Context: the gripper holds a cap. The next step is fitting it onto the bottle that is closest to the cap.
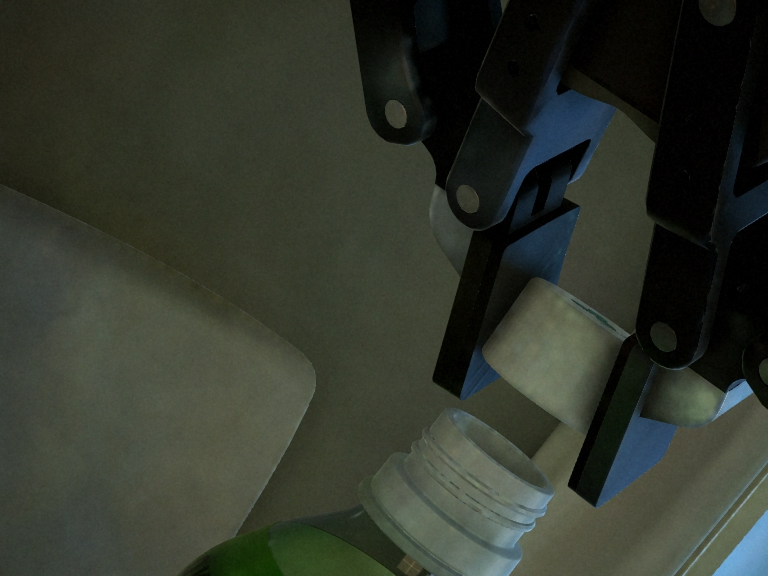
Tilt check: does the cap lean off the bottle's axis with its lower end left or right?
Right
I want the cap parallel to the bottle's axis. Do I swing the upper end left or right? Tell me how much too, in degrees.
Right, 3.1°
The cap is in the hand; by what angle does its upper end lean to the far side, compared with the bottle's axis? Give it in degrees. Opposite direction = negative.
+1.5
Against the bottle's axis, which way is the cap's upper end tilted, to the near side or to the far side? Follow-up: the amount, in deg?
Far side, 1.5°
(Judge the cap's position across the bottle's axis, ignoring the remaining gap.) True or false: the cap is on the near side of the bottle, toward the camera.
False
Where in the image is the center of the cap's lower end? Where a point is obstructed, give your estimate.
[547, 399]
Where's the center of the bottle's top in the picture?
[500, 449]
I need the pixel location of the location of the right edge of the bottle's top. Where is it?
[555, 493]
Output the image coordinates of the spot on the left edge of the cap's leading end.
[479, 351]
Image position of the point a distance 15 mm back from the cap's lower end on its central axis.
[595, 331]
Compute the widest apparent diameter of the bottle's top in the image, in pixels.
139 px
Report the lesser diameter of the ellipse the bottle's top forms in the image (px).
27 px
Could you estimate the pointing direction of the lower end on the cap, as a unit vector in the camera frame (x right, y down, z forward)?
[-0.56, 0.82, 0.13]
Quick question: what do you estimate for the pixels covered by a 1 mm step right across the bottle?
5.6
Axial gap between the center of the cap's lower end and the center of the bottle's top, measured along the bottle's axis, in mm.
12.1 mm
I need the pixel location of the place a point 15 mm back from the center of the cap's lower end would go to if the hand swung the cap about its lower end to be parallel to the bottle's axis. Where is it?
[598, 334]
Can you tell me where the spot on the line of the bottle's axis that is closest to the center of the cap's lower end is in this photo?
[541, 397]
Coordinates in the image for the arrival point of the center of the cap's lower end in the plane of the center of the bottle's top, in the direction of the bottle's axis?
[506, 451]
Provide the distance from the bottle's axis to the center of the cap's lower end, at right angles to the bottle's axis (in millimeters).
2.2 mm
